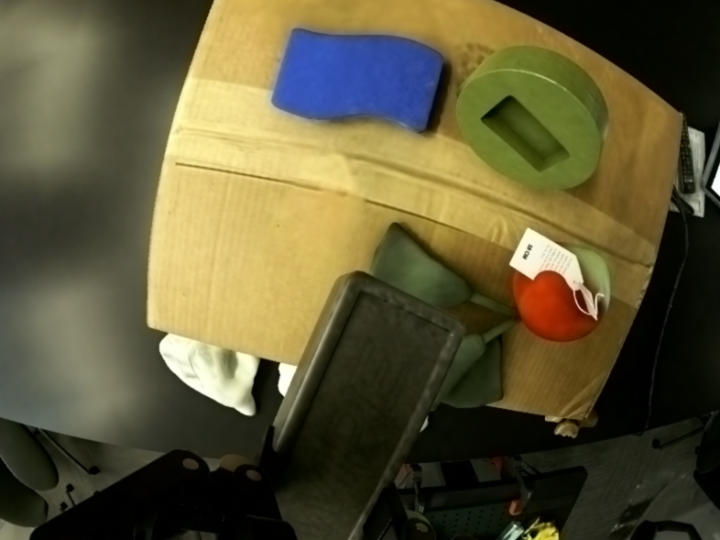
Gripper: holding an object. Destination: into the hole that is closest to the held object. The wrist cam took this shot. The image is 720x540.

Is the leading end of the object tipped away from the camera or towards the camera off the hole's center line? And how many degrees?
8 deg towards

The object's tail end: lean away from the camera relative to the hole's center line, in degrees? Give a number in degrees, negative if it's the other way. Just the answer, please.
8
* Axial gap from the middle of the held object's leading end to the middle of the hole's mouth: 127.9 mm
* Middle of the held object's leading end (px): x=403, y=295
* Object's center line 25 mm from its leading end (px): x=377, y=354
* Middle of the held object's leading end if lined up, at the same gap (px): x=428, y=322
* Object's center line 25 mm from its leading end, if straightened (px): x=370, y=350
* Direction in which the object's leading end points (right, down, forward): [0.40, -0.92, 0.02]

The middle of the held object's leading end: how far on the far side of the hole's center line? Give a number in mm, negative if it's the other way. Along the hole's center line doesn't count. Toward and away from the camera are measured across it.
-18.7

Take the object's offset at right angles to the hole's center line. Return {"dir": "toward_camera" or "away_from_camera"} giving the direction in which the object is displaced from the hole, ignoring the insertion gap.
{"dir": "toward_camera"}
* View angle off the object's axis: 83 deg

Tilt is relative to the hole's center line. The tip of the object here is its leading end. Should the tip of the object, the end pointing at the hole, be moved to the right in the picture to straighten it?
Yes
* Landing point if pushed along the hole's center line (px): x=513, y=102

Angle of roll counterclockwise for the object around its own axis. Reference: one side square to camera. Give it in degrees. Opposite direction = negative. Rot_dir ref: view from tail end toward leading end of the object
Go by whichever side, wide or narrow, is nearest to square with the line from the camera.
-17
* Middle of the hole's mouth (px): x=526, y=136
